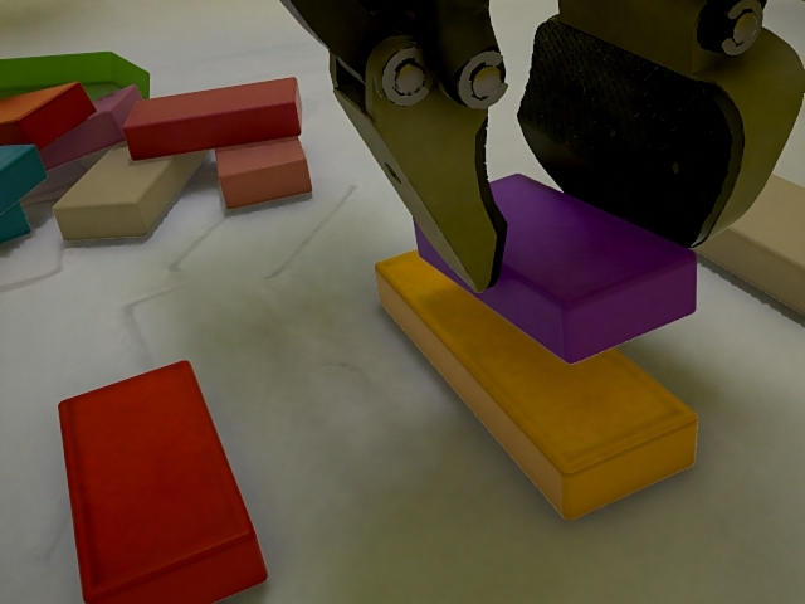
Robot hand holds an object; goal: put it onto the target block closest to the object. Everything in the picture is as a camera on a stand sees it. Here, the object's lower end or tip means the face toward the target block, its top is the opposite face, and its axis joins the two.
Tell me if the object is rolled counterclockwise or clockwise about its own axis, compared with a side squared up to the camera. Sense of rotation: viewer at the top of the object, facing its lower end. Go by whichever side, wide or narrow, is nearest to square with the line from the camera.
Counterclockwise
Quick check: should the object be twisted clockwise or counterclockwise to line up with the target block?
clockwise
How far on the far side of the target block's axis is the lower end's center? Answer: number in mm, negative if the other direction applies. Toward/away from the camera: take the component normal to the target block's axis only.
-1.7
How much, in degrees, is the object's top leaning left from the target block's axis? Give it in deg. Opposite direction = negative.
+2
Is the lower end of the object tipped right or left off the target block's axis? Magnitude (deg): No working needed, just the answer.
Right, 2°
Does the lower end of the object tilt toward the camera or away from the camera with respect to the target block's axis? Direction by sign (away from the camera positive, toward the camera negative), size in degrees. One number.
-4
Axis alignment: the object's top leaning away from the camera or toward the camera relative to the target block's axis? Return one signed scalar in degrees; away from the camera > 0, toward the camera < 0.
+4
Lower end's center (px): x=542, y=282
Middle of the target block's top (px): x=509, y=325
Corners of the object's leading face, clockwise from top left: x=416, y=257, x=523, y=220, x=700, y=313, x=569, y=369
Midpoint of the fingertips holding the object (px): x=536, y=266
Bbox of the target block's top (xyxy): [370, 228, 704, 475]
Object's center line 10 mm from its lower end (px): x=539, y=239
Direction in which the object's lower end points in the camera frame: [0.15, 0.87, 0.47]
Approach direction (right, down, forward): [0.13, 0.84, 0.53]
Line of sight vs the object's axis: 62°
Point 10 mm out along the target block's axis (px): x=506, y=286
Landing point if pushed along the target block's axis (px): x=544, y=327
